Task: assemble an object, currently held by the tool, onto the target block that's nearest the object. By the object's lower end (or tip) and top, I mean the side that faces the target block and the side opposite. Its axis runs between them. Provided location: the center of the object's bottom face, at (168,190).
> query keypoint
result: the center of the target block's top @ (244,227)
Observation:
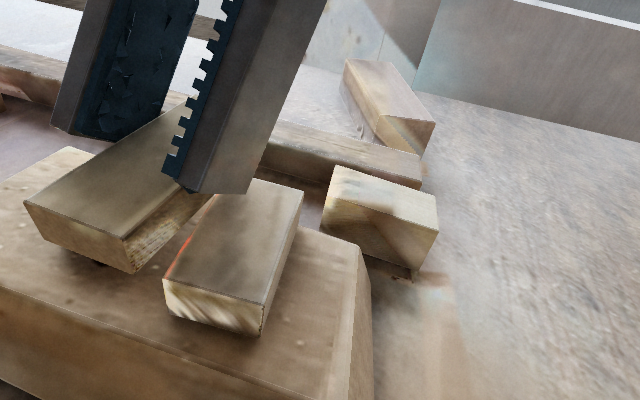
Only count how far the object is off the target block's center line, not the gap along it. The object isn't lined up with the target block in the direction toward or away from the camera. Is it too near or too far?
Too far
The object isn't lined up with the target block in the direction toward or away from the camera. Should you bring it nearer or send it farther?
Nearer
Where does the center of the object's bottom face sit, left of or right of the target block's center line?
Left
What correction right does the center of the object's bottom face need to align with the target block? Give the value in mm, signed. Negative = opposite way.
18.9
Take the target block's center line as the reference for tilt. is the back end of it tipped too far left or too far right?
left
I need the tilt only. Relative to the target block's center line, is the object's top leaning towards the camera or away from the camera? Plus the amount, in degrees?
Towards, 4°
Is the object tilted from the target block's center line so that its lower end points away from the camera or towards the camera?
Away
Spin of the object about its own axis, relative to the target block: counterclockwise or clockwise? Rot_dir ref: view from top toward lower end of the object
Clockwise
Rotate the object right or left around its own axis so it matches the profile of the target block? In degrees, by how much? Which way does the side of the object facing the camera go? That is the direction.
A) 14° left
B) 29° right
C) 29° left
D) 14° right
D
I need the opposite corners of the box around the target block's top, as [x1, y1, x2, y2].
[157, 170, 306, 307]
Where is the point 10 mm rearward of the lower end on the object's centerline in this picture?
(163,160)
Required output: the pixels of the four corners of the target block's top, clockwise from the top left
(229,170), (306,189), (264,307), (157,279)
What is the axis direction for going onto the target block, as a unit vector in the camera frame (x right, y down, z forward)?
[-0.17, 0.75, 0.64]
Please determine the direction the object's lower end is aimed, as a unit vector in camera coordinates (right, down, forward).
[-0.15, 0.70, 0.70]
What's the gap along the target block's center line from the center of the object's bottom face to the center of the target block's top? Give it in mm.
5.3 mm
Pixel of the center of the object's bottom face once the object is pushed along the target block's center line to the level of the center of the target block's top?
(170,205)
